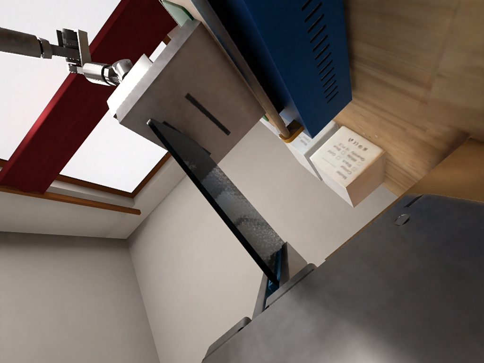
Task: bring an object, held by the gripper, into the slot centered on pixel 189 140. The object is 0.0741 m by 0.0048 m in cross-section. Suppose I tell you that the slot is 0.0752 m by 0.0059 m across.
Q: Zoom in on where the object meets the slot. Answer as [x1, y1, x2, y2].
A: [40, 30, 310, 300]
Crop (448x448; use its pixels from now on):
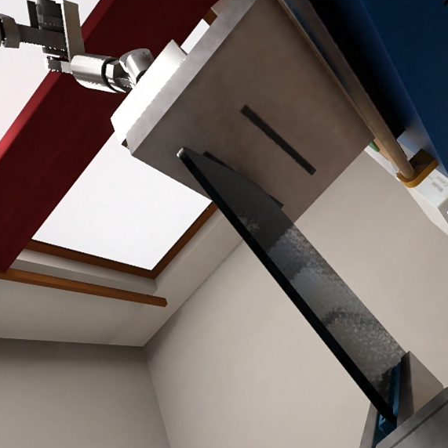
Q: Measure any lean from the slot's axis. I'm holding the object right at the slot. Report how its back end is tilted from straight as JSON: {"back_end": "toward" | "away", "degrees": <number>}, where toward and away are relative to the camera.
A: {"back_end": "away", "degrees": 17}
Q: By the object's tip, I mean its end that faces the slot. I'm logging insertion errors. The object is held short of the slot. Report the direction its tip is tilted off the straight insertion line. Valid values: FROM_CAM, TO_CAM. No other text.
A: TO_CAM
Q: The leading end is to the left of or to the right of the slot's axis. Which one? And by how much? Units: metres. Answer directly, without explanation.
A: 0.0083 m left
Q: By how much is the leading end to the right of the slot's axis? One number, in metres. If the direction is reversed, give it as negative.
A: -0.0083
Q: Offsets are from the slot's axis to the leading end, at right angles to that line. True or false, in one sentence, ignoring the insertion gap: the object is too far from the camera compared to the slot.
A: False, it is not too far from the camera.
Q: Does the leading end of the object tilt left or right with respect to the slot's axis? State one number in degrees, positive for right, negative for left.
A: -6
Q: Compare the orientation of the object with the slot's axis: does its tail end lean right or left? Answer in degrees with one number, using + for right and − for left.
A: 6
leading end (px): [222, 169]
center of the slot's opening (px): [247, 184]
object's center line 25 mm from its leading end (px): [245, 196]
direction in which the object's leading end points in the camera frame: [-0.63, -0.71, 0.32]
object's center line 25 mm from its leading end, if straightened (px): [236, 191]
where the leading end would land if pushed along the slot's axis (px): [216, 160]
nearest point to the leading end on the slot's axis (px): [253, 193]
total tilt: 19 degrees
